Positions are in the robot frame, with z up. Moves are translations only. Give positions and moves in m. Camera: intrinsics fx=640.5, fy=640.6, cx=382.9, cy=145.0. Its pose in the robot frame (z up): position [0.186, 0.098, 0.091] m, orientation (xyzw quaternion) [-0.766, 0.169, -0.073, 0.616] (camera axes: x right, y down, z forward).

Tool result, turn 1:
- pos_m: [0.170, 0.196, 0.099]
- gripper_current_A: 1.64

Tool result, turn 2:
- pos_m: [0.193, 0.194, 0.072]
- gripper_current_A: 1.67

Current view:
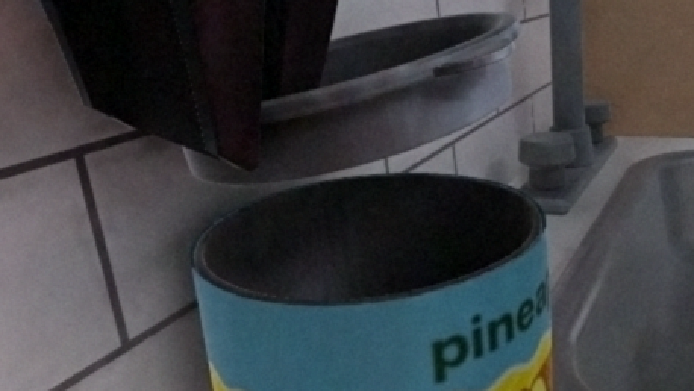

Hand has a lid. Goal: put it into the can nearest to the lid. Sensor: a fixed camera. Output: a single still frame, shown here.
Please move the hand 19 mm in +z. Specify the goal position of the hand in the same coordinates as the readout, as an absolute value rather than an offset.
[0.193, 0.194, 0.091]
